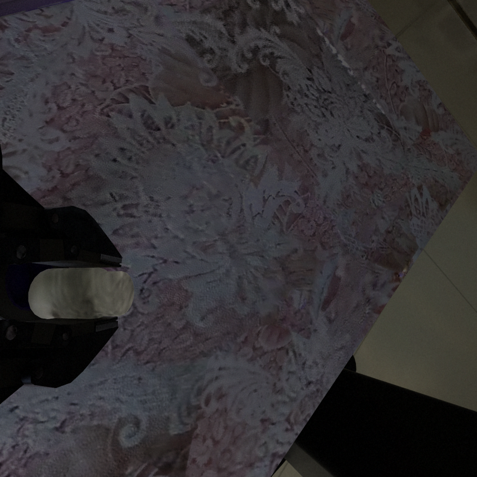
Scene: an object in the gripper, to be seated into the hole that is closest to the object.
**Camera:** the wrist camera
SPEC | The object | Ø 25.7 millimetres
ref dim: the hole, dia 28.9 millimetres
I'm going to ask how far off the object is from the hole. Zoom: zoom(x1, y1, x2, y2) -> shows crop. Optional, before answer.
zoom(0, 160, 230, 390)
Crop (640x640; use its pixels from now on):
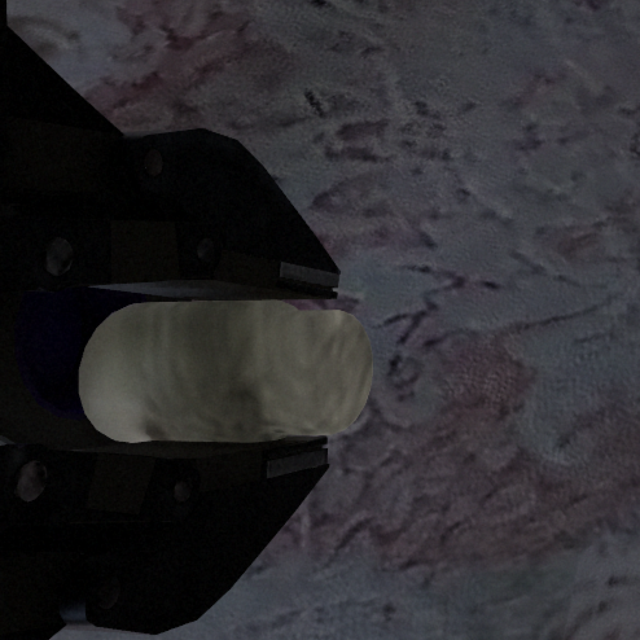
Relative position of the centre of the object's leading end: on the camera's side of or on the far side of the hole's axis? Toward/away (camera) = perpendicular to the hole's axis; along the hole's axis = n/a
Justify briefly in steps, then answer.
Leading end at (133, 371), hole at (89, 330)
Gap along the axis ≈ 3.9 mm
Pushed straight in, it lands at (114, 372)
Its miss has a component of 27.9 px away from the camera
Scale that way ≈ 4.09 px/mm
Offset = 27.9 / 4.09 = 6.8 mm
=> far side
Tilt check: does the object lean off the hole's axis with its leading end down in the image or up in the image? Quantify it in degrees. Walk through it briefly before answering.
Leading end at (133, 371)
30 mm back along its center line: (274, 371)
If it were straight, that would be at (285, 366)
The difference has a component of 4.2 px down in the image
At about 5.55 px/mm, that's 4.2 / 5.55 = 0.8 mm
Its rear end leans asin(0.8 / 30) = 2° that way, so its leading end points up in the image
=> up, 2°
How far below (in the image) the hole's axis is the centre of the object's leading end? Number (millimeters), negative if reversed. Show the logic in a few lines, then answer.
Leading end at (133, 371), hole at (89, 330)
Gap along the axis ≈ 3.9 mm
Pushed straight in, it lands at (114, 372)
Its miss has a component of 42.1 px down in the image
Scale that way ≈ 5.47 px/mm
Offset = 42.1 / 5.47 = 7.7 mm
=> 7.7
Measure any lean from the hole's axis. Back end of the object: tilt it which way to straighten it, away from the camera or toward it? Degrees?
Away from the camera, 7°
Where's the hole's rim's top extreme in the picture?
(93, 250)
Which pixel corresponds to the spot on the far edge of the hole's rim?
(145, 330)
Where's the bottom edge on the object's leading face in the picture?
(128, 441)
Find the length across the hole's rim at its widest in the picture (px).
163 px
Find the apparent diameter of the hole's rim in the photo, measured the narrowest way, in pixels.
123 px
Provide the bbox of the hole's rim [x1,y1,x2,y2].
[21, 251, 145, 413]
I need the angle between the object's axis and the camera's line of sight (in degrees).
46°
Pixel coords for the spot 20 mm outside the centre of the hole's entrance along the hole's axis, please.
(192, 327)
